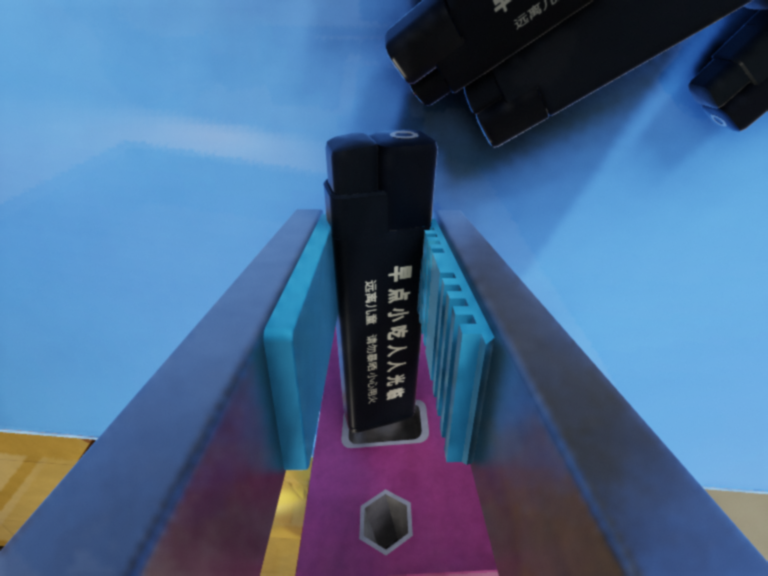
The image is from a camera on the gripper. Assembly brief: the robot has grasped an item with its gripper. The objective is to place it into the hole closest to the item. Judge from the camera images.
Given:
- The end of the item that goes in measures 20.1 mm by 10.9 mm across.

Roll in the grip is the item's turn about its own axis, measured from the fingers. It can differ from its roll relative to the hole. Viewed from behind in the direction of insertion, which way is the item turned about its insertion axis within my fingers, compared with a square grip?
Anticlockwise

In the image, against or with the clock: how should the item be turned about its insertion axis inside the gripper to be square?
with the clock

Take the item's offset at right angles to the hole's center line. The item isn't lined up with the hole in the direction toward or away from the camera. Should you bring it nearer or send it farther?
Nearer

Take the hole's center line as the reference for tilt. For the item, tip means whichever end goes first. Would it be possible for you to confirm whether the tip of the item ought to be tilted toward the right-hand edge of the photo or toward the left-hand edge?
It ought to be tilted toward the right-hand edge.

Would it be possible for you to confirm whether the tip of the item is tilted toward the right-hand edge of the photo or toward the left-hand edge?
It is tilted toward the left-hand edge.

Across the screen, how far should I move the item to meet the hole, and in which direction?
1.0 mm to the right

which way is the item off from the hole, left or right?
left

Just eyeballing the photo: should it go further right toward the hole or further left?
It should go further right.

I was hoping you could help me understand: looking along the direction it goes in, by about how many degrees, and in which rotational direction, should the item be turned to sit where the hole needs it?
16° clockwise
